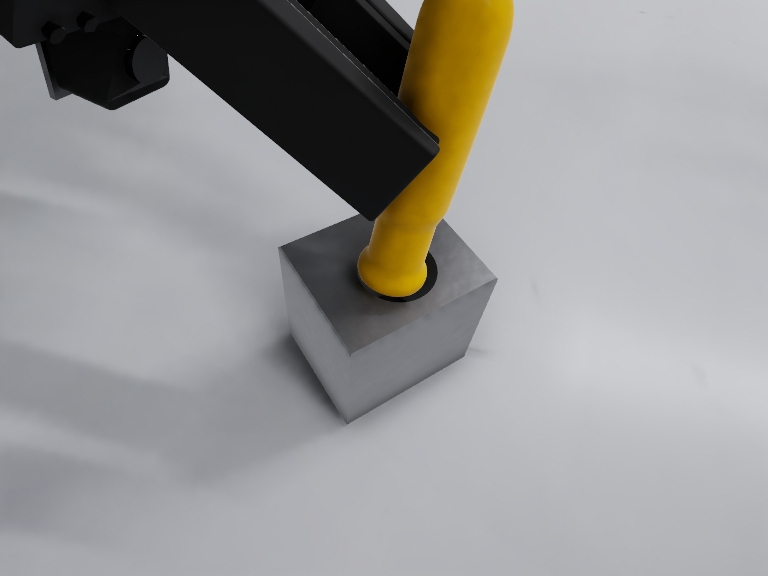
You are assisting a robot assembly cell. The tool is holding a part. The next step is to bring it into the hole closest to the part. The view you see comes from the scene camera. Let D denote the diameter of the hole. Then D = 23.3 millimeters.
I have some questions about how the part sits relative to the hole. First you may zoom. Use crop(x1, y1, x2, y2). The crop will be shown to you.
crop(160, 50, 600, 490)
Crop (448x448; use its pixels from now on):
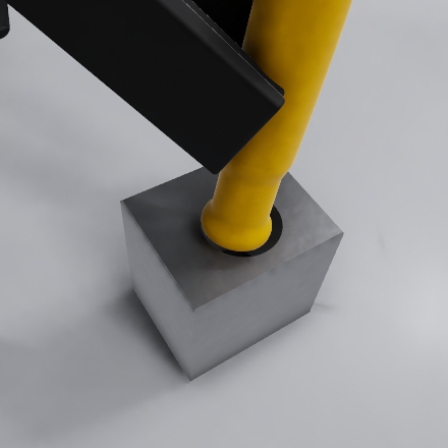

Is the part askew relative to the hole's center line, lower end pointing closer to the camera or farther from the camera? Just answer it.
Closer

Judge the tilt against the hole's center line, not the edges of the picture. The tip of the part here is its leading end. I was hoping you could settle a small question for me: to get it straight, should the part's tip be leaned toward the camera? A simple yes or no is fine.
No

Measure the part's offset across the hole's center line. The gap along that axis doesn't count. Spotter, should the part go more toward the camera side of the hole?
No

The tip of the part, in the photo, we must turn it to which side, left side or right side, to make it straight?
right

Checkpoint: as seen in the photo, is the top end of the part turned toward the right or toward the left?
right

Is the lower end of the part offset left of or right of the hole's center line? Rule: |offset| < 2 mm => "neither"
neither

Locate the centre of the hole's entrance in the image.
(241,222)

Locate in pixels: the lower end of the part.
(234,227)

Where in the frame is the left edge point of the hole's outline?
(200,215)

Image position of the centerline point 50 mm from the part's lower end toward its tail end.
(285,57)

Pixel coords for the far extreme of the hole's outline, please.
(246,191)

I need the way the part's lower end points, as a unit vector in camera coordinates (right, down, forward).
[-0.20, 0.68, 0.71]

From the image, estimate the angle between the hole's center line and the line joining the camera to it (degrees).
38 degrees

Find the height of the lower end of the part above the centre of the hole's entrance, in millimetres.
2 mm

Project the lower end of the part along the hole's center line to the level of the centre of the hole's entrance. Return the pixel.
(234,232)

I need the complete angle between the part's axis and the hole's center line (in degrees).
11 degrees
